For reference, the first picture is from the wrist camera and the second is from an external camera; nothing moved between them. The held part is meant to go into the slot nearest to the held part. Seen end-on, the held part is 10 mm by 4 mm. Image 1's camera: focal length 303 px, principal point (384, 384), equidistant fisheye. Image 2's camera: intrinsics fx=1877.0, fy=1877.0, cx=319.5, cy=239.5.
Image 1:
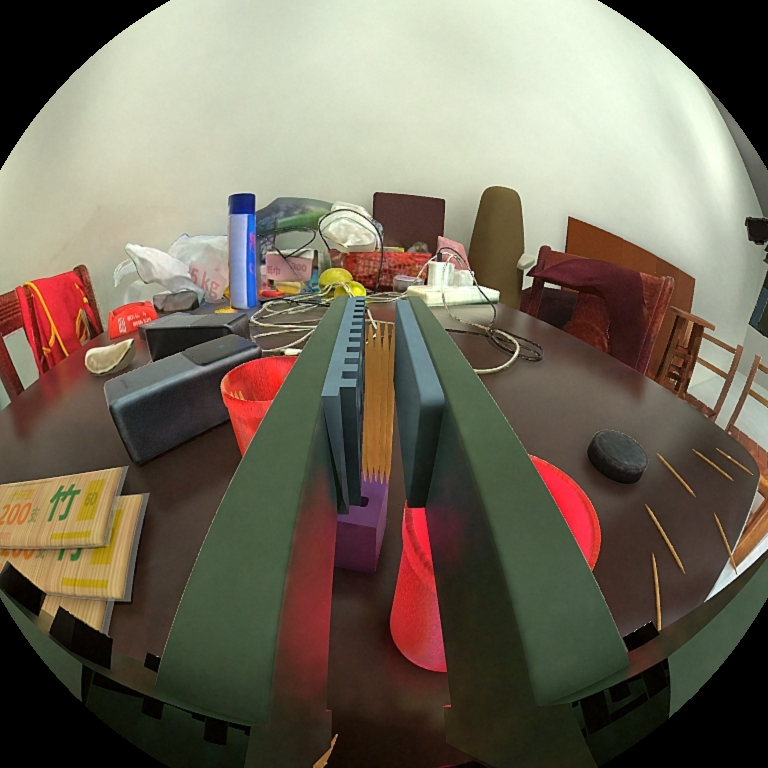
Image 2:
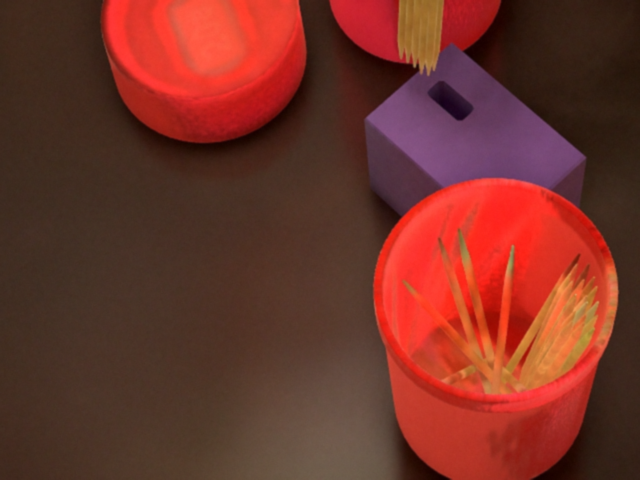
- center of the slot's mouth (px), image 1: (353, 500)
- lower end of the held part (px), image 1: (376, 481)
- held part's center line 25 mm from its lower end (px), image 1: (377, 430)
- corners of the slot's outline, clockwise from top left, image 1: (341, 492), (369, 497), (366, 507), (337, 502)
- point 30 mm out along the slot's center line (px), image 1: (351, 440)
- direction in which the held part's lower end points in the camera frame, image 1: [-0.02, 0.86, 0.52]
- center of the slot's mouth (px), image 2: (450, 100)
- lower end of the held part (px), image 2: (417, 66)
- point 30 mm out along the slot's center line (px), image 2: (450, 35)
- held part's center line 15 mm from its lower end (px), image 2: (419, 30)
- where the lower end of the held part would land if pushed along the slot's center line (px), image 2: (417, 86)
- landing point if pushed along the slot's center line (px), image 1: (375, 498)
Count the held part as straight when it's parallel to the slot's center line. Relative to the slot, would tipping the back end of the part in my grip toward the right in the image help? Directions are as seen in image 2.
No
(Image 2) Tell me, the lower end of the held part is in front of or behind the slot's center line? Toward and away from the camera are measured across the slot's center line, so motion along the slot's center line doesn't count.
behind
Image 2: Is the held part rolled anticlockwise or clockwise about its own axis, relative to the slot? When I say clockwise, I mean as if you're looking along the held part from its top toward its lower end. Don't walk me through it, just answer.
anticlockwise
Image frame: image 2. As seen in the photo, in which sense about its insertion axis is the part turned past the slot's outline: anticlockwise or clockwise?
anticlockwise
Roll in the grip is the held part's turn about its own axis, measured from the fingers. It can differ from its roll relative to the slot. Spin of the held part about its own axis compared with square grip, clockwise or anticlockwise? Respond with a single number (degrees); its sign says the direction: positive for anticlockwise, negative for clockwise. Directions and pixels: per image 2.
-6
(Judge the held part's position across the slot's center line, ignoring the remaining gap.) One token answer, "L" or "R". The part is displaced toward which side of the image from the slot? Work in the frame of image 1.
R
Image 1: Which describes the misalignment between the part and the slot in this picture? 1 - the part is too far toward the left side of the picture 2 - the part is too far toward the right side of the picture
2
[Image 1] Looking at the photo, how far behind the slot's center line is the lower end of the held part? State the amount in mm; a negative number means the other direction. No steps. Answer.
0.9
